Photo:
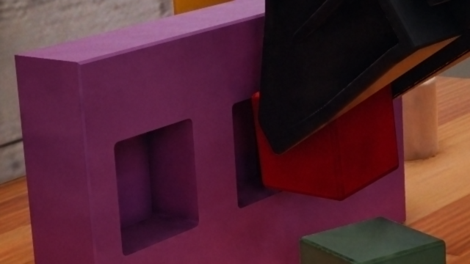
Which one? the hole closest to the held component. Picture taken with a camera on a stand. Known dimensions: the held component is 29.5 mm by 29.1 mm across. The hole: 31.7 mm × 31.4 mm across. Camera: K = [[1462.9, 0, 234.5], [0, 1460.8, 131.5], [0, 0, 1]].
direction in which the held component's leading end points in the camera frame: [-0.75, -0.11, 0.66]
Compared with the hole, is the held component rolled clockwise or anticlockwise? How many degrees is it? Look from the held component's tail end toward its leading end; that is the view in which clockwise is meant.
anticlockwise, 6 degrees
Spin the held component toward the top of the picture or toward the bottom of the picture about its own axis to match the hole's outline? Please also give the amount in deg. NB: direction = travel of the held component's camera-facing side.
up, 6 degrees
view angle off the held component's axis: 51 degrees
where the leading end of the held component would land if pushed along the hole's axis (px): [278, 125]
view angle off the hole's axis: 52 degrees
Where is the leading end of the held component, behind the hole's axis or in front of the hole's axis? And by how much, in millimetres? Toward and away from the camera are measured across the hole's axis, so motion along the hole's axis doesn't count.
behind, 3.4 mm
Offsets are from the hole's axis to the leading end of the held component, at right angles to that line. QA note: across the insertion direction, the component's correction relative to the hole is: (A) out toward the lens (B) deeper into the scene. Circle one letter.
A
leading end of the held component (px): [286, 126]
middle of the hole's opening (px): [268, 144]
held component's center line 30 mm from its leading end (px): [367, 137]
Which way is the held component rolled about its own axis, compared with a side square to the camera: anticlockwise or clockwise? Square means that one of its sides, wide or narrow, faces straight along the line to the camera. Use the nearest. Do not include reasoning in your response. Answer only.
anticlockwise
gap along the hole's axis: 3.1 mm
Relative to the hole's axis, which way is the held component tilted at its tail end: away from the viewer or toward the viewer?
toward
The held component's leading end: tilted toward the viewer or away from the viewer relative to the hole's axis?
away
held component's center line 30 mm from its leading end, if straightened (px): [369, 137]
